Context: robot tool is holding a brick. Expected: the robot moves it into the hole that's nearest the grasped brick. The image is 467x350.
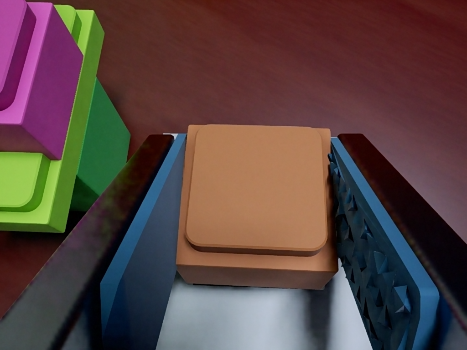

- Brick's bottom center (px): (255, 221)
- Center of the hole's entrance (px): (255, 219)
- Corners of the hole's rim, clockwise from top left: (195, 158), (319, 161), (324, 290), (185, 284)
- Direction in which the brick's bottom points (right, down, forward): [0.03, 0.43, 0.90]
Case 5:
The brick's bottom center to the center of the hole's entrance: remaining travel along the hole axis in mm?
Can't tell exactly when looking along the axis: probably 5 to 17 mm. A side view would settle it.
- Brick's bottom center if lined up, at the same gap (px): (256, 213)
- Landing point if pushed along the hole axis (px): (254, 227)
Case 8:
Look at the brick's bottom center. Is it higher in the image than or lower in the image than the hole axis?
Lower
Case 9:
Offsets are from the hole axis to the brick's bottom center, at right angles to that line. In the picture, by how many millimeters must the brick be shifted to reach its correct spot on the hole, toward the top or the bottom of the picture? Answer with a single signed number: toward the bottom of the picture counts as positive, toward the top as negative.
-2 mm
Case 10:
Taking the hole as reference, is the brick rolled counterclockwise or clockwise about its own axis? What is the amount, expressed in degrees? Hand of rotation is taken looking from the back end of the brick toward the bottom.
1° clockwise
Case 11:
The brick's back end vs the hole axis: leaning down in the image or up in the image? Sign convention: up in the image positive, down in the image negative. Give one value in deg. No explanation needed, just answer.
4
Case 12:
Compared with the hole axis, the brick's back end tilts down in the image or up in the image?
Up
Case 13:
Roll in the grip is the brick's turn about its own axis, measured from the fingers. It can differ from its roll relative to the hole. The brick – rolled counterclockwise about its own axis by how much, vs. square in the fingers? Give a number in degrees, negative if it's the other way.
-2
